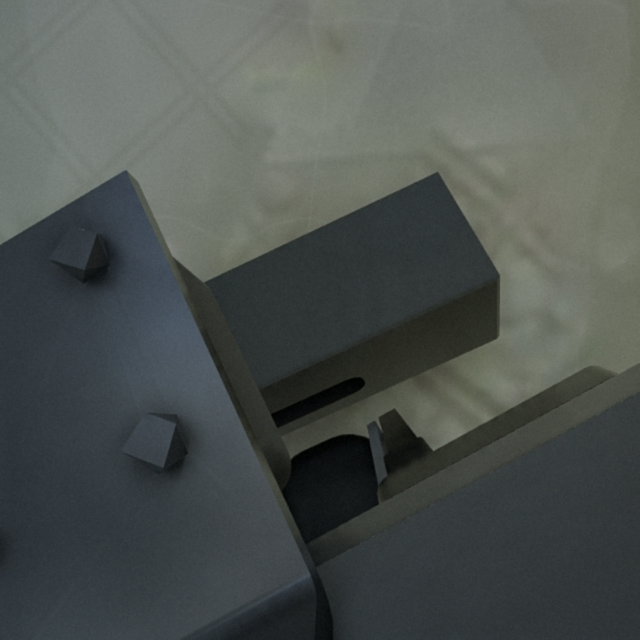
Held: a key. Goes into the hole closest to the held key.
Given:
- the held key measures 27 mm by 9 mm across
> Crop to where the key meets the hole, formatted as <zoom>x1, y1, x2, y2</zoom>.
<zoom>180, 350, 440, 610</zoom>
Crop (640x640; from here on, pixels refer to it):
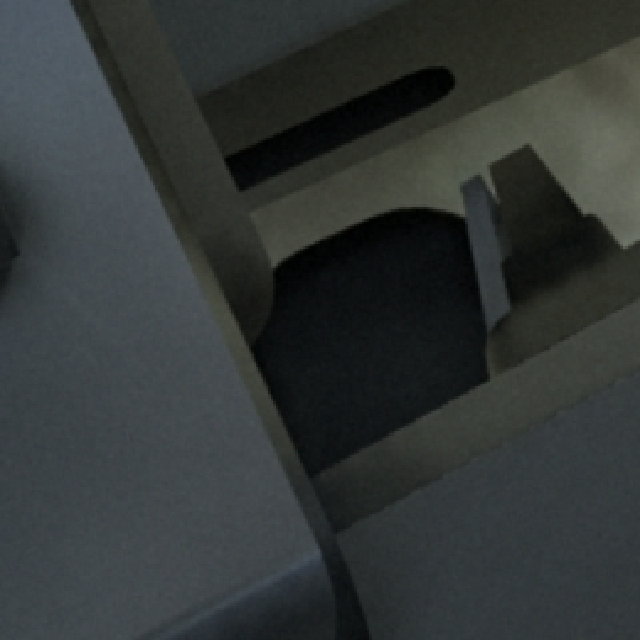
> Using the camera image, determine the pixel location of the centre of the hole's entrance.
(313,138)
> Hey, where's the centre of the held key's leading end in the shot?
(343,236)
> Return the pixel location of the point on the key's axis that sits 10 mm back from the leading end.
(382,334)
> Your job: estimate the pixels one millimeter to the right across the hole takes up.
11.1
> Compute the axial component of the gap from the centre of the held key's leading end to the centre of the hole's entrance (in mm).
7
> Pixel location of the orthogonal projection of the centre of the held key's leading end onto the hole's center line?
(340,210)
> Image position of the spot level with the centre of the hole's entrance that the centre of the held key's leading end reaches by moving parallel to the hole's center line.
(316,167)
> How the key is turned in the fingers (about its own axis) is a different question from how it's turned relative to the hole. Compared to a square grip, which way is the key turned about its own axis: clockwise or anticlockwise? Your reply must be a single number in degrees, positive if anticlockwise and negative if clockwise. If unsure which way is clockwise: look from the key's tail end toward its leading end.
-5.4
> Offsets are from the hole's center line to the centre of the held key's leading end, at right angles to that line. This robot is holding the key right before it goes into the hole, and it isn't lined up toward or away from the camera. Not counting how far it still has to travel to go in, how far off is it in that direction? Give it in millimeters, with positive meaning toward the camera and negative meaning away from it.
-8 mm
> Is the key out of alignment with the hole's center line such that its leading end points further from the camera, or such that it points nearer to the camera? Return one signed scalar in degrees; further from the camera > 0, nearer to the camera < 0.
4.9
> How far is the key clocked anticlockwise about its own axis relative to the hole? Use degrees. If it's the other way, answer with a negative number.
-3.0
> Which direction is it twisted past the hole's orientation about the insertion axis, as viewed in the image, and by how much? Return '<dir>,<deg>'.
clockwise,3.0
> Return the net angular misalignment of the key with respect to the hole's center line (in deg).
4.9
